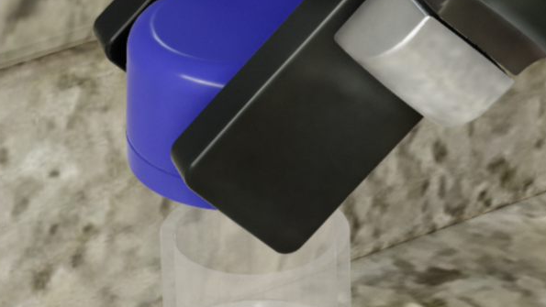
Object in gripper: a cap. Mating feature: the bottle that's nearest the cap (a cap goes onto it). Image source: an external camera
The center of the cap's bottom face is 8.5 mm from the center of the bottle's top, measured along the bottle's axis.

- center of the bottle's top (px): (254, 232)
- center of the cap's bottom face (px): (239, 153)
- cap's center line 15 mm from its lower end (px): (237, 54)
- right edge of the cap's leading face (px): (351, 151)
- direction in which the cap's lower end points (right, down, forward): [0.03, 0.85, 0.52]
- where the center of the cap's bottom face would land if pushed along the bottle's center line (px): (241, 208)
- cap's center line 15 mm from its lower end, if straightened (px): (235, 53)

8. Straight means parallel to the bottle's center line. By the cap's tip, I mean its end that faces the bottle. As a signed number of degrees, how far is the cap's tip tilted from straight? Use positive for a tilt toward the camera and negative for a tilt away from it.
-2°

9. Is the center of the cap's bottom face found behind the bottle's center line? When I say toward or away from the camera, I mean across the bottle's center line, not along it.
yes

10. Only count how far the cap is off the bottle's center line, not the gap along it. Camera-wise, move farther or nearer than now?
Nearer

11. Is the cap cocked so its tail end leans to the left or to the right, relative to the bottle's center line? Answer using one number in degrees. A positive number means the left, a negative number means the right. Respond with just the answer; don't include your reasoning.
-1
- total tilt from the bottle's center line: 2°
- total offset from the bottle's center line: 6.7 mm
